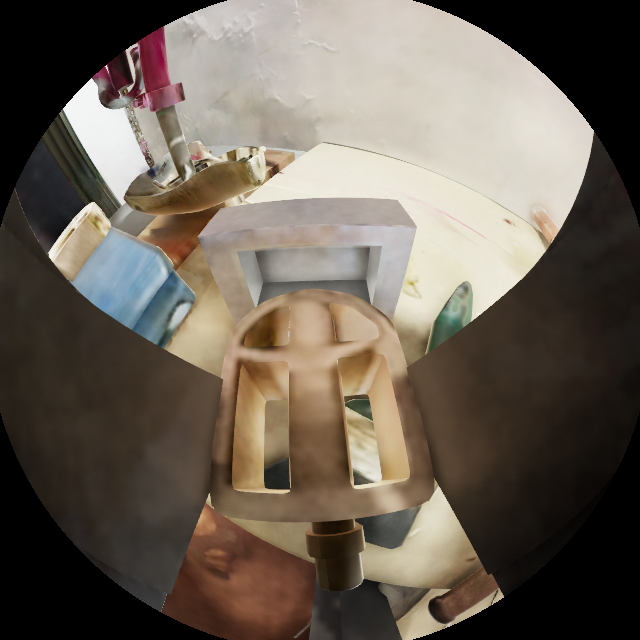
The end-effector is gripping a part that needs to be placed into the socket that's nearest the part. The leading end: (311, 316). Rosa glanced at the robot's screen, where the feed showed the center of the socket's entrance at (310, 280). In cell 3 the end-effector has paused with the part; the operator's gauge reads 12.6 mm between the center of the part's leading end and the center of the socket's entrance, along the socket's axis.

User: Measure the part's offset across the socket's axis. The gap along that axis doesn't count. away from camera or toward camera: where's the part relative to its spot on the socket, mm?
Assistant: away from camera, 10.4 mm

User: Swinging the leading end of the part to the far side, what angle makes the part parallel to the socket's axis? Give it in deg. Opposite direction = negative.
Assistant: -1

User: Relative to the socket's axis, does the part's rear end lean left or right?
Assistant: Right

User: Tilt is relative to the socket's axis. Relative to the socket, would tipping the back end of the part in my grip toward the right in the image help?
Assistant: No

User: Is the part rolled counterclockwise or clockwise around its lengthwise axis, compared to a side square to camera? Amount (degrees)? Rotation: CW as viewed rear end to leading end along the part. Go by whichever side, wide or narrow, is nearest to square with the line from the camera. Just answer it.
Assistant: 1° counterclockwise

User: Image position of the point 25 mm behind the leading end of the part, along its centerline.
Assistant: (313, 365)

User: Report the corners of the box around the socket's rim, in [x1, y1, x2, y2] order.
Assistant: [236, 245, 381, 309]

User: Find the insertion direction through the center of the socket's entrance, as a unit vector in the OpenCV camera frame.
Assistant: [0.00, -0.77, 0.64]

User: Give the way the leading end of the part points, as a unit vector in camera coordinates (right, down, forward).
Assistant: [-0.06, -0.76, 0.65]

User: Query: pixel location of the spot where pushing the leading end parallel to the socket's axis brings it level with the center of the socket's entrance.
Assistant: (311, 297)

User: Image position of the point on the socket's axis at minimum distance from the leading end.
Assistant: (309, 300)
